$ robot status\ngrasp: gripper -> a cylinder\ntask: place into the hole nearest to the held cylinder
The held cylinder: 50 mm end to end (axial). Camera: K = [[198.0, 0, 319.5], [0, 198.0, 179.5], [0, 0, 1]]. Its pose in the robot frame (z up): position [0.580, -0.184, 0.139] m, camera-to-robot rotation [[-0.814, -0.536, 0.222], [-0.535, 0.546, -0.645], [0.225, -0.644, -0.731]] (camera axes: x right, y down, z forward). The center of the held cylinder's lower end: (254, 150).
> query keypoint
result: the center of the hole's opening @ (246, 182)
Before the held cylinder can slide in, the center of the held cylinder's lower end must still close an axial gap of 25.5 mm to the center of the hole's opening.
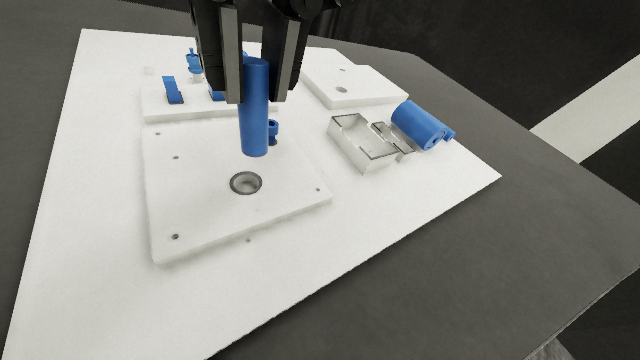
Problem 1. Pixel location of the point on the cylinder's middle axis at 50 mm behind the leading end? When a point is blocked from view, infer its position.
(252, 61)
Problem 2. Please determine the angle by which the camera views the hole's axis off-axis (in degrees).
39°
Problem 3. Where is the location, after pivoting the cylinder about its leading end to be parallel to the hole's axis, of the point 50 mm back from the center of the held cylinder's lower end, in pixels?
(253, 66)
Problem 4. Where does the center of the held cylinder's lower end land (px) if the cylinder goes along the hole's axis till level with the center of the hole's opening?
(255, 177)
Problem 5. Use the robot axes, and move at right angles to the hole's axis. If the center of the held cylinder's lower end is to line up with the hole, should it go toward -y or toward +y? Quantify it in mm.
+y, 7.9 mm
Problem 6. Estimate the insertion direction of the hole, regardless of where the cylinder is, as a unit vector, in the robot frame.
[0.00, 0.00, -1.00]
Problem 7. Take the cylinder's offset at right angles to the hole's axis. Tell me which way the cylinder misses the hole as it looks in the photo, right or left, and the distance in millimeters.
Right, 6.3 millimeters
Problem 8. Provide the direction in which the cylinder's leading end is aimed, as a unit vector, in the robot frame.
[-0.10, 0.09, -0.99]
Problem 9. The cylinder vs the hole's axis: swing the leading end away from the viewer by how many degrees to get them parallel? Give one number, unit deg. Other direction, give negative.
8
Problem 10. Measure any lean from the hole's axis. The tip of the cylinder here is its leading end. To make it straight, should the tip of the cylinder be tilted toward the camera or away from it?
The tip should be tilted 8° away from the camera.
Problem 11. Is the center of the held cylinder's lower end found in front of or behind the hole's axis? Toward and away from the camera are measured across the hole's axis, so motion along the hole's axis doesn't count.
behind
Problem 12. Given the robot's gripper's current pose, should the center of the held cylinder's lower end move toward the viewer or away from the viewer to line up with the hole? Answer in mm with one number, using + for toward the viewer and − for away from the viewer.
4.8
